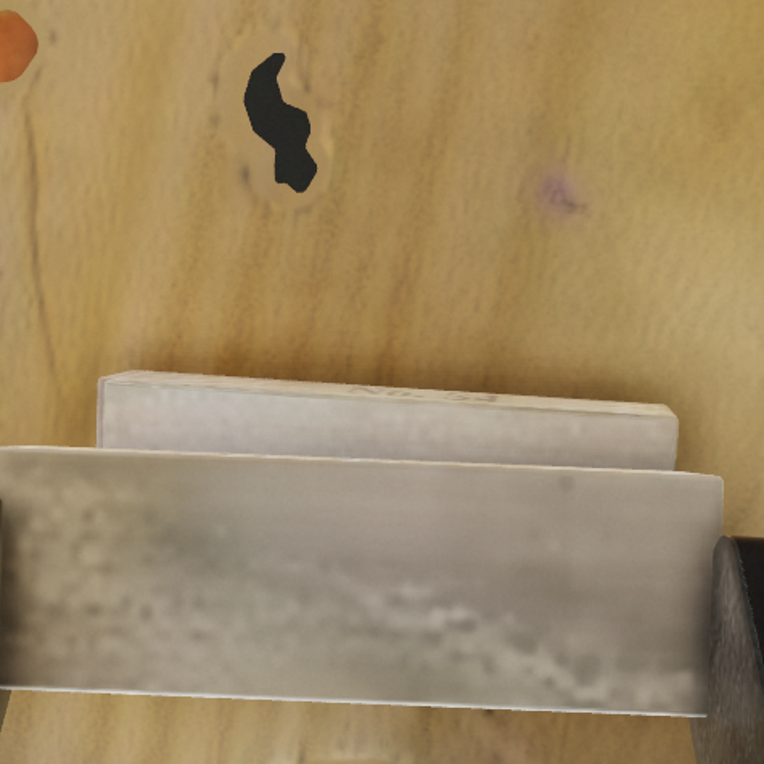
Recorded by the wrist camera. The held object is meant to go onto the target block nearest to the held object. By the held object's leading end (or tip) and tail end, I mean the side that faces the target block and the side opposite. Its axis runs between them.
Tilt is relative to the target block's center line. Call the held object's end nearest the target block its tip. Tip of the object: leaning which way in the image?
Left
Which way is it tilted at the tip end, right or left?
left
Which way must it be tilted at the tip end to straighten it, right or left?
right
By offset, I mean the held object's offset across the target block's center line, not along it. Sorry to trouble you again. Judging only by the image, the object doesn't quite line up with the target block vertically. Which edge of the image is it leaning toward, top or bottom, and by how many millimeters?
Bottom, 5.3 mm
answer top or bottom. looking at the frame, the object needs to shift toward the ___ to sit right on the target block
top
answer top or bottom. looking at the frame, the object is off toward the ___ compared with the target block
bottom
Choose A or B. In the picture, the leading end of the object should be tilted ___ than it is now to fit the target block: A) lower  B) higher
B
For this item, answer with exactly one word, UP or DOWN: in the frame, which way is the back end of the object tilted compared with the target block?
UP
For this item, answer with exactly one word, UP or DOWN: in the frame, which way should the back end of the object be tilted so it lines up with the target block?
DOWN
